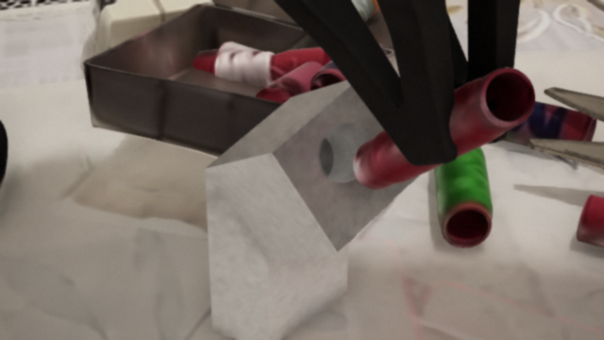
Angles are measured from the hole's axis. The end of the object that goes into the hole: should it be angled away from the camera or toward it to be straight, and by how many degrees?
Toward the camera, 5°
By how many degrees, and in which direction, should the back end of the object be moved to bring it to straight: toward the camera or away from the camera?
5°, away from the camera
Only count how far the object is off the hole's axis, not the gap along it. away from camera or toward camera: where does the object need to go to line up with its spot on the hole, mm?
toward camera, 5.0 mm
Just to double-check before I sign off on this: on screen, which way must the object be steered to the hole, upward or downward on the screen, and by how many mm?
Upward, 4.5 mm
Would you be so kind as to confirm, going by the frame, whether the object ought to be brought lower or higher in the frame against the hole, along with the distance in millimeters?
Higher, 4.5 mm
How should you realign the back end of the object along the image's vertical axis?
Tilt it down
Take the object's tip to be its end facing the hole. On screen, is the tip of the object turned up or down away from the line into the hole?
down
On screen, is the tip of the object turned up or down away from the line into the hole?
down
